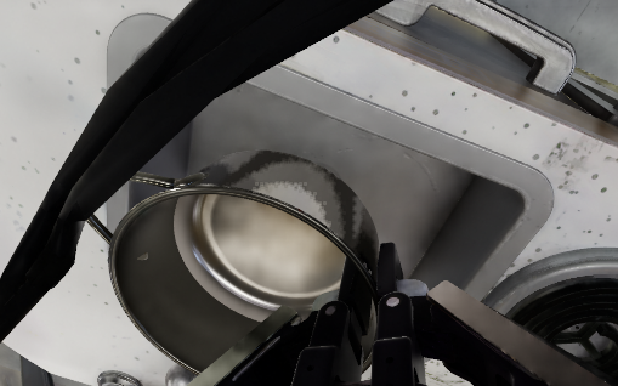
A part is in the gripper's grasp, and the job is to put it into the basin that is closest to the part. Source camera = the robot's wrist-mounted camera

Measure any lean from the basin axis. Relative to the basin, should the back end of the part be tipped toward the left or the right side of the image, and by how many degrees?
Toward the right side, 4 degrees
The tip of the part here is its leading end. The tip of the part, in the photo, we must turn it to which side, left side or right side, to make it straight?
left
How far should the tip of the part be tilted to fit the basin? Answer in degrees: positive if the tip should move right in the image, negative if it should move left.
-4°
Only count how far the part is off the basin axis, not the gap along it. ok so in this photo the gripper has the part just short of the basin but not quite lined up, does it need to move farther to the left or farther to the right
farther to the right
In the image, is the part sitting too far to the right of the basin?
No
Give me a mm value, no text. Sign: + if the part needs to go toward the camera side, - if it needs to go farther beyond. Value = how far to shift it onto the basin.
-8
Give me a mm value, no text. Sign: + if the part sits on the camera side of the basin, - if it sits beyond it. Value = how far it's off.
8
